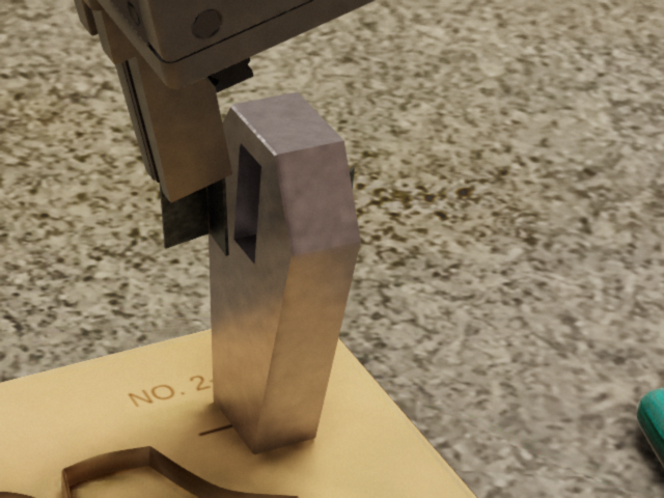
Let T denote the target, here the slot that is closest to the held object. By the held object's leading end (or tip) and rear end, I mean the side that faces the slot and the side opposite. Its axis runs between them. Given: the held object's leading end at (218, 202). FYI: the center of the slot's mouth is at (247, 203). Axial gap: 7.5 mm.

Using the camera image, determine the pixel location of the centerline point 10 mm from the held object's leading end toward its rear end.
(177, 216)

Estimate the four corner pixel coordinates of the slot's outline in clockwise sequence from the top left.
(239, 141), (261, 166), (254, 264), (233, 239)

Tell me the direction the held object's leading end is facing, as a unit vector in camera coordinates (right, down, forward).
[0.89, -0.32, 0.34]

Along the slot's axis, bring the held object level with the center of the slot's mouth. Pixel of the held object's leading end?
(248, 195)

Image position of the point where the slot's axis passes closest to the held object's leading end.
(217, 210)

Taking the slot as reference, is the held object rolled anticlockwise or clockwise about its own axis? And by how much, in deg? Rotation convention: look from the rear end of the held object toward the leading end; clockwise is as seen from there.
Clockwise, 5.8°

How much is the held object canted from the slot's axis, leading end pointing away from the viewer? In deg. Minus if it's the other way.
-5.0

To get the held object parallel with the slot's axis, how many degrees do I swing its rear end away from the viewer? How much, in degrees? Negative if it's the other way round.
-5.0

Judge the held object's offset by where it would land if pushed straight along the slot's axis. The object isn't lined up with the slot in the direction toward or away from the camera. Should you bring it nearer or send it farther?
Farther

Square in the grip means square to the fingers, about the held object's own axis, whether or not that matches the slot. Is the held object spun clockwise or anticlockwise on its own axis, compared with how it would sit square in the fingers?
Clockwise

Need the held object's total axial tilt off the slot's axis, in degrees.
8.1°
